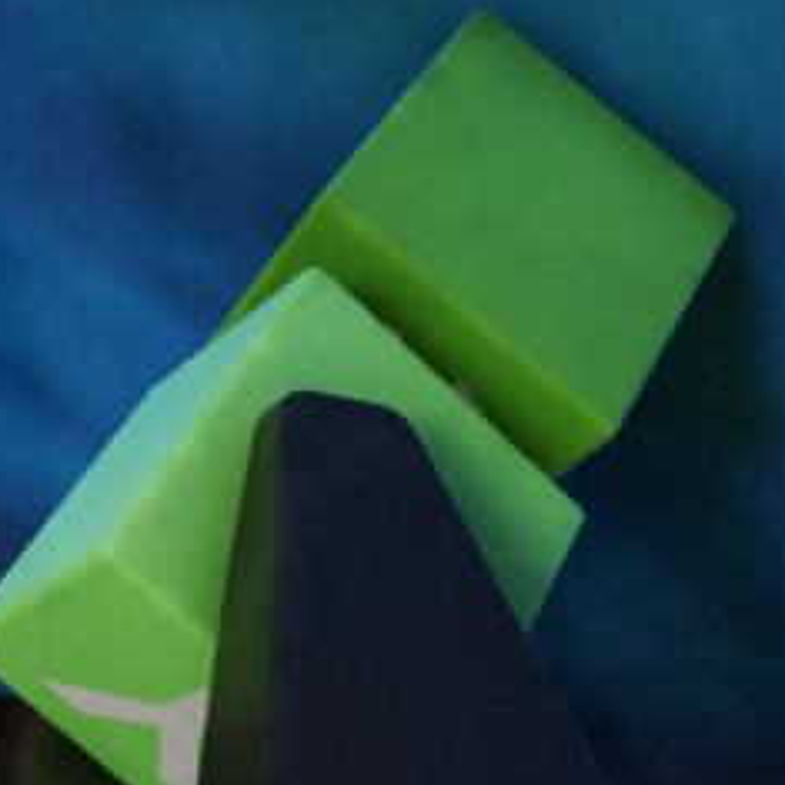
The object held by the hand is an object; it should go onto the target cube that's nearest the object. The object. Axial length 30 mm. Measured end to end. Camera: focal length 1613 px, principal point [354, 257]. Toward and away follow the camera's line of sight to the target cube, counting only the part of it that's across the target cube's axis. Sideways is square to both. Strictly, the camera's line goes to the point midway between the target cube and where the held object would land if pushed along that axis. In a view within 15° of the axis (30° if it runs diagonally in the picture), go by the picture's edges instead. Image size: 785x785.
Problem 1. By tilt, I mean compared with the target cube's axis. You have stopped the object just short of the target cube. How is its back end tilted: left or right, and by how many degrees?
Right, 2°
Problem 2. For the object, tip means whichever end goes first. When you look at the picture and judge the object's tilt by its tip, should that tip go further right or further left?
The tip should go further right.
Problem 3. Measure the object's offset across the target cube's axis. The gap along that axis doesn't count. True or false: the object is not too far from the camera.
False
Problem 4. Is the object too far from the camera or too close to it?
Too far from the camera, by 3.2 mm.
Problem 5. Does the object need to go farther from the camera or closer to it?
Closer to the camera, by 3.2 mm.
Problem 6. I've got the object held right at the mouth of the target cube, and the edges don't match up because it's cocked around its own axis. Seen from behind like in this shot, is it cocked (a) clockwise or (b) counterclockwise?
a
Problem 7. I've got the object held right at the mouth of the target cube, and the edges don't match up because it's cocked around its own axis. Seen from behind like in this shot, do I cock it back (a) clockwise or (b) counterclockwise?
b
